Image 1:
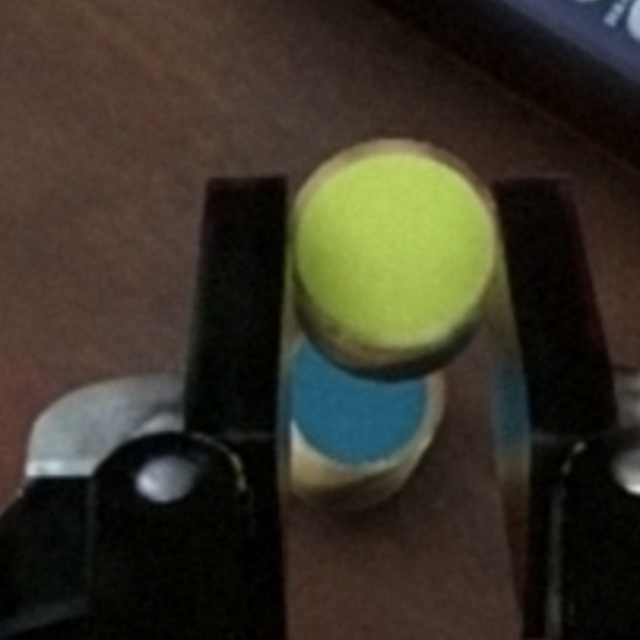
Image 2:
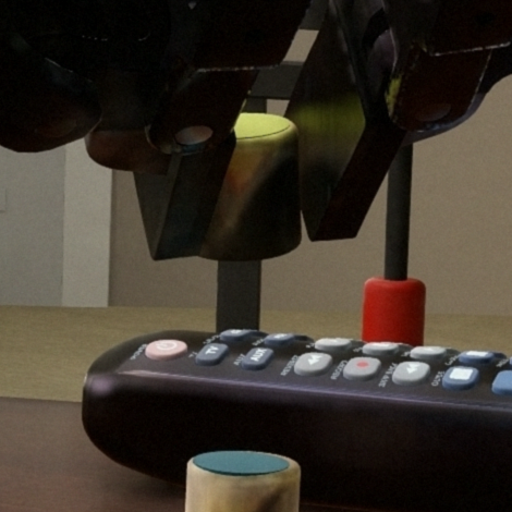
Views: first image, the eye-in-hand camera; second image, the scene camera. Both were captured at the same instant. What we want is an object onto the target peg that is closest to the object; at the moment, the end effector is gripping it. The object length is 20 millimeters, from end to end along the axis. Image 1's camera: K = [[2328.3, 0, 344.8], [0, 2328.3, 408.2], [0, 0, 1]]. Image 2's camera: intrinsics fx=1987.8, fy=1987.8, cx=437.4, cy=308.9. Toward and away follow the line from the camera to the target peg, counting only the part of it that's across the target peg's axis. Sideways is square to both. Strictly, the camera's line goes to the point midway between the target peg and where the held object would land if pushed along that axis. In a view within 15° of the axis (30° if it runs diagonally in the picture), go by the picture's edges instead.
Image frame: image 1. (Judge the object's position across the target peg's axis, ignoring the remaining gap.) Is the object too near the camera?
Yes
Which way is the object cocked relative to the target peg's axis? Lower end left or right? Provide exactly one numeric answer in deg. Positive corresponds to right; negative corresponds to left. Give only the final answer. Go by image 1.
3
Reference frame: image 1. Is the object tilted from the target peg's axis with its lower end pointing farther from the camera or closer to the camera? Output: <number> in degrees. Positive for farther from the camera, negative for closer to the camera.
12
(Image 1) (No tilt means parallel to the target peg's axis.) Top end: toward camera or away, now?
toward
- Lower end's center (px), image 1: (389, 286)
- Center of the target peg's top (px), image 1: (363, 384)
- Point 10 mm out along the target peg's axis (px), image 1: (377, 353)
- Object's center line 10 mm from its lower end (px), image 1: (392, 264)
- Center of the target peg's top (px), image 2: (244, 460)
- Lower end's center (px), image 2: (242, 245)
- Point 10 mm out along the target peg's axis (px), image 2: (247, 399)
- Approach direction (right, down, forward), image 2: [-0.06, 0.99, 0.13]
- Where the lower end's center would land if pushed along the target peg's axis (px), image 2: (232, 463)
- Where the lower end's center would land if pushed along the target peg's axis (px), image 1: (340, 403)
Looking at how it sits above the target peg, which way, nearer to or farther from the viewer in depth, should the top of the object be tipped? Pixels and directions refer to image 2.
Away from the viewer
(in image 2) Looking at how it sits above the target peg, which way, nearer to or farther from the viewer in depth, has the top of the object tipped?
Toward the viewer
